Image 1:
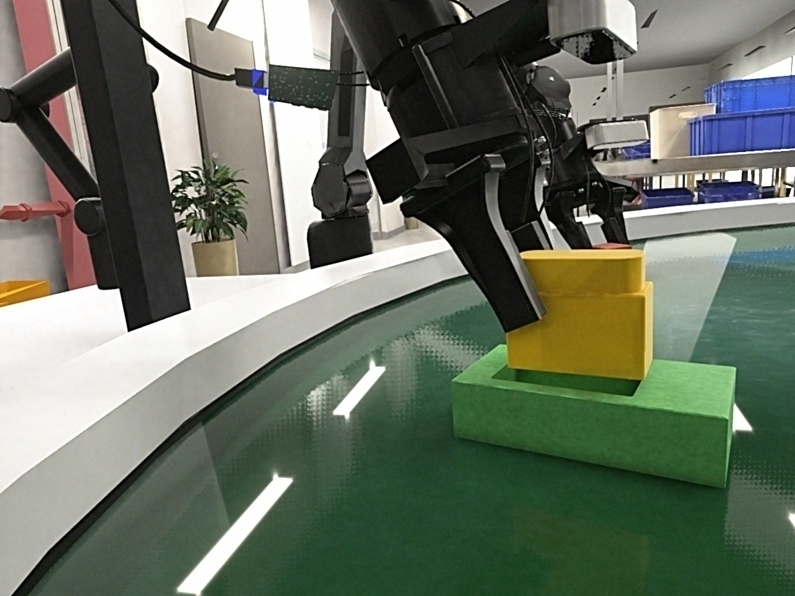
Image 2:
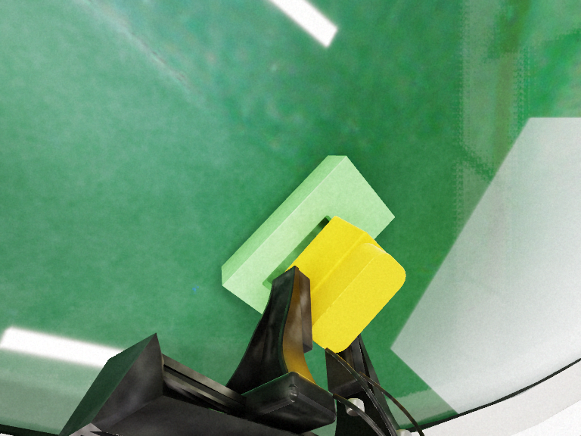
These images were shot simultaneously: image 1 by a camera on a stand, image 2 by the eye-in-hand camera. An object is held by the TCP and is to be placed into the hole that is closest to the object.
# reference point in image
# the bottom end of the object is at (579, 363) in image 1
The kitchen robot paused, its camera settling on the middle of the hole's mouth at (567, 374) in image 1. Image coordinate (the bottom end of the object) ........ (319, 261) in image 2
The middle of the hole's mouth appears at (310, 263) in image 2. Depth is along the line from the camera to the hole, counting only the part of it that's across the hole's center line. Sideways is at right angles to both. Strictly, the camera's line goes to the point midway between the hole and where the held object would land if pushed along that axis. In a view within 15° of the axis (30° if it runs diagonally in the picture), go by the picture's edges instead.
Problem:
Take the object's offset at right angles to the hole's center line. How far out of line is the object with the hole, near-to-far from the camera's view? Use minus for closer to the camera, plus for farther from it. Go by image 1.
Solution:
-1.7 mm
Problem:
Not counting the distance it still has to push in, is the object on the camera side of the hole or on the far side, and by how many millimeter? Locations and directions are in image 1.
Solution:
On the camera side, 1.7 mm.
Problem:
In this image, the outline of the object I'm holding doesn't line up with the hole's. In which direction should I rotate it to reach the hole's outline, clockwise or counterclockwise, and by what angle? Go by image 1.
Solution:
Clockwise, 2°.
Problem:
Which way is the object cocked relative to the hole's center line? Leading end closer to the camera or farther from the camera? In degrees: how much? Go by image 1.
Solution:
0°
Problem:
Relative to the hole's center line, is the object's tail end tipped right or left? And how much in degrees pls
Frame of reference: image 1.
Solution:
left, 1°
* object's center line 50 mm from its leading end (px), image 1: (577, 263)
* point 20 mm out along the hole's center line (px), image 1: (567, 336)
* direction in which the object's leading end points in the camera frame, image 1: [0.08, 0.97, 0.21]
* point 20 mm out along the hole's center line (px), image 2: (321, 275)
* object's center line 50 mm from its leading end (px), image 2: (355, 300)
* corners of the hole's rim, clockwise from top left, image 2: (327, 214), (356, 245), (294, 310), (261, 283)
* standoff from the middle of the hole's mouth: 6.7 mm
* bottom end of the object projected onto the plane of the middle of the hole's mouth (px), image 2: (316, 258)
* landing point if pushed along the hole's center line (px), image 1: (579, 376)
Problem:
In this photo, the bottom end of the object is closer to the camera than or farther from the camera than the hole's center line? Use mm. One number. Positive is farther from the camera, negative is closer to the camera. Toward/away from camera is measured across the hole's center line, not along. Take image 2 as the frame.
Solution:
-0.3
